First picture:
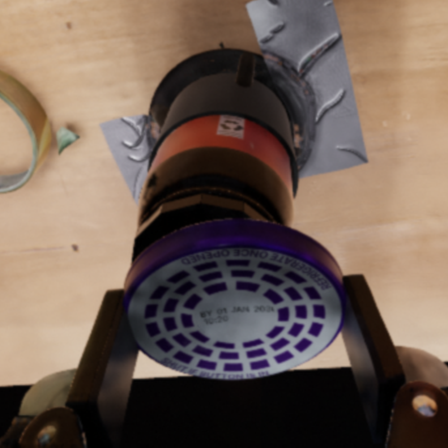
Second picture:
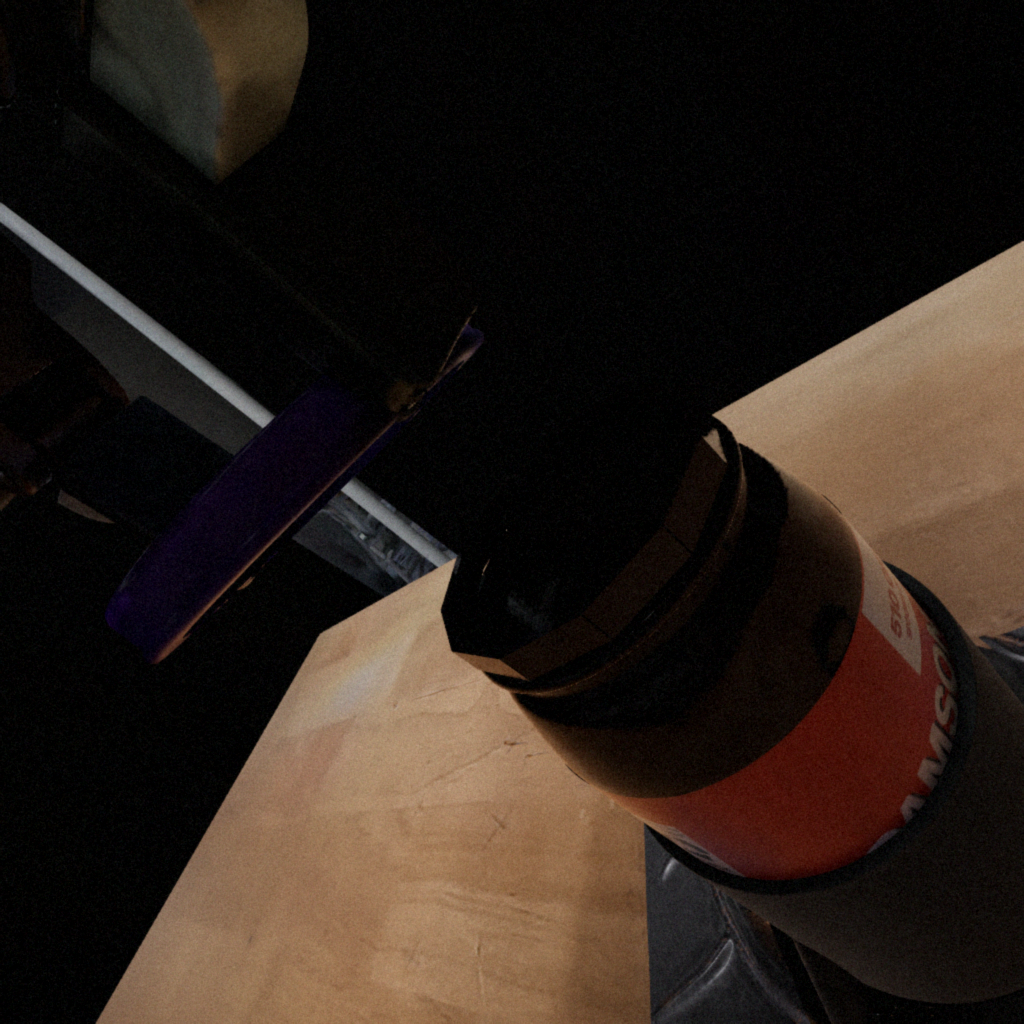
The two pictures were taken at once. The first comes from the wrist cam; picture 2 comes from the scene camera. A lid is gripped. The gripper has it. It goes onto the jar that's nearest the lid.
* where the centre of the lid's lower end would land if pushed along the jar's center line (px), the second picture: [478, 599]
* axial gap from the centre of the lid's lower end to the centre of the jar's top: 31 mm
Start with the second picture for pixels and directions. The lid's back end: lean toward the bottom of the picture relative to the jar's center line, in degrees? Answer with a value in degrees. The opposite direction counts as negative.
-5
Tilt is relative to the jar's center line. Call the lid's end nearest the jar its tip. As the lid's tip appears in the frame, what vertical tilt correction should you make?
Tip tilted up
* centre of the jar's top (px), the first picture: [207, 269]
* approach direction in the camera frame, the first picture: [0.03, -0.42, 0.91]
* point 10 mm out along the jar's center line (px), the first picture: [204, 288]
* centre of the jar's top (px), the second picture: [553, 508]
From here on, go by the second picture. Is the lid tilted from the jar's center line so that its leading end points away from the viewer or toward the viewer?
toward
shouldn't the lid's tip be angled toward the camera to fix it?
no
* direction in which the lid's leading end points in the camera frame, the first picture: [-0.03, -0.56, 0.83]
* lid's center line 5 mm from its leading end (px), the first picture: [235, 311]
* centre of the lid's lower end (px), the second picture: [333, 491]
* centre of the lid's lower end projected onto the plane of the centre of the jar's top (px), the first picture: [239, 234]
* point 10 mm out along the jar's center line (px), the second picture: [513, 472]
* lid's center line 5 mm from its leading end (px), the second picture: [309, 468]
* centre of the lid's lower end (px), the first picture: [235, 297]
